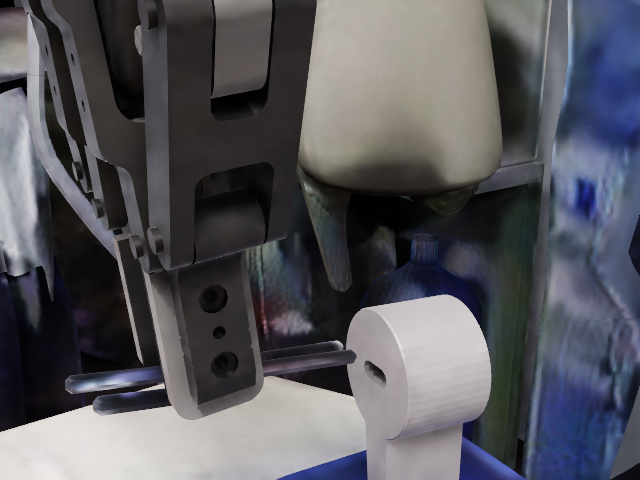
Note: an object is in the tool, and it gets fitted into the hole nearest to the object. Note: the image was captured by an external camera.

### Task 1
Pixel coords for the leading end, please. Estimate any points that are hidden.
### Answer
(348, 351)
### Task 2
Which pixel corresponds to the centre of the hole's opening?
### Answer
(375, 373)
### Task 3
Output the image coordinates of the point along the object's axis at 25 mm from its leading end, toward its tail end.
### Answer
(262, 363)
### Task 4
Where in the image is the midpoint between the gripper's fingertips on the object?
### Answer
(196, 355)
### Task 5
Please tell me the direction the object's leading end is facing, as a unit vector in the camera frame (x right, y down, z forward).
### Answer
[0.91, -0.08, 0.41]
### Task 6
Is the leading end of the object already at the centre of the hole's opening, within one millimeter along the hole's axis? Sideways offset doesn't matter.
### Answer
No
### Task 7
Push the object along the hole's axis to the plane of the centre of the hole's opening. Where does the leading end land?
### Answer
(375, 346)
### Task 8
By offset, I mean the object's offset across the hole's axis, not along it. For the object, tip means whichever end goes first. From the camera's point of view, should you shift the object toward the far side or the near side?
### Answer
The far side
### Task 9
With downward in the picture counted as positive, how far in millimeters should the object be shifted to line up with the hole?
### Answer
+7.4 mm
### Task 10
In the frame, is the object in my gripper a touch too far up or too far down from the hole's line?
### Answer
up
